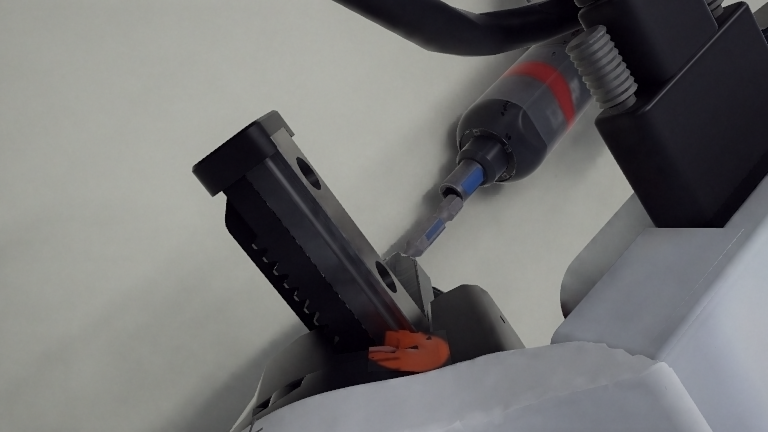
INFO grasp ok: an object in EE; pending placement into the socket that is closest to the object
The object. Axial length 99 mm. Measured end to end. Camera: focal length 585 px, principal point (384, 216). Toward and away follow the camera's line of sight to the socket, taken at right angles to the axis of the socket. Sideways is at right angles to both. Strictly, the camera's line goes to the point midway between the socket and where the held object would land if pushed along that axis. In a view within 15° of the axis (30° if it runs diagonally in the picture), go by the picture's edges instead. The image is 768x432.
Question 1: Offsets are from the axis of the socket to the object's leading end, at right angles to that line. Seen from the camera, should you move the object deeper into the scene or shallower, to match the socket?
Deeper
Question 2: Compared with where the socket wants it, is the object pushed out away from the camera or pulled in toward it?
Pulled in
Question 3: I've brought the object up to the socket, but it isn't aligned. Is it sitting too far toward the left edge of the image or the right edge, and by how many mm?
The right edge, 3 mm
